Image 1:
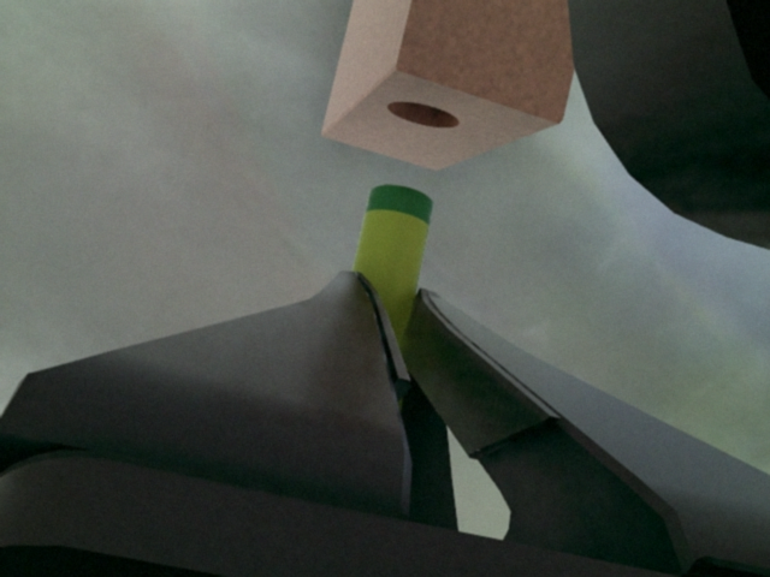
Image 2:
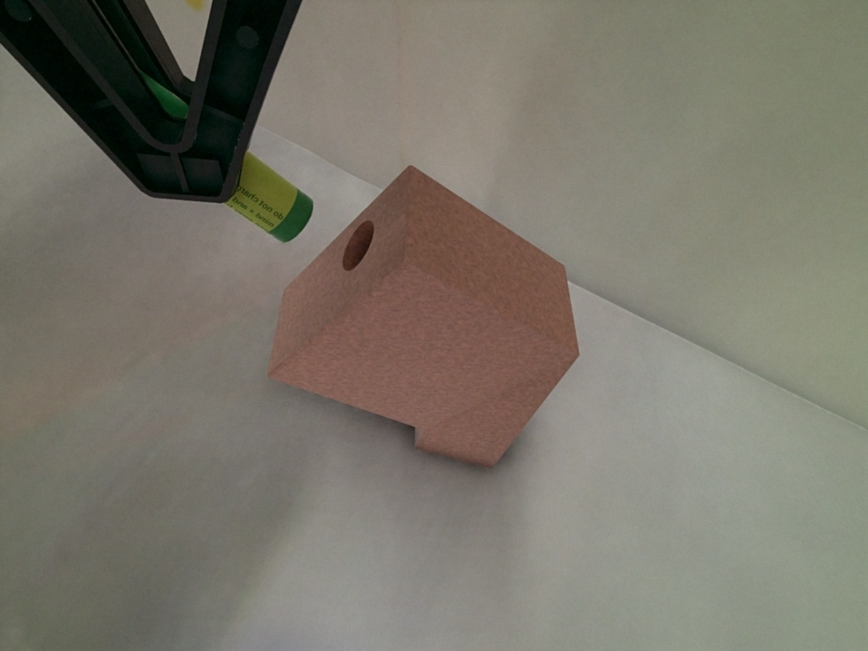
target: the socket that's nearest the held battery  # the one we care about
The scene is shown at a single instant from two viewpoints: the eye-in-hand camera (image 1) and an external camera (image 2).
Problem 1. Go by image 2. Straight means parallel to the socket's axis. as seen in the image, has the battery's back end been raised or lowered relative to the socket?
it's been raised.
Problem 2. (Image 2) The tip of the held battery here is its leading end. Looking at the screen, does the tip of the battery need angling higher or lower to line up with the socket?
Higher
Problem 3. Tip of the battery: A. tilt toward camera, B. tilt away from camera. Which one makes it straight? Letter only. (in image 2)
A
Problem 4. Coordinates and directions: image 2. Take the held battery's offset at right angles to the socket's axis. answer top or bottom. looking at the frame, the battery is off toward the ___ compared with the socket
bottom
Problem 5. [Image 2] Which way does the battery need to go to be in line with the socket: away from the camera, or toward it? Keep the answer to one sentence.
It needs to go toward the camera.
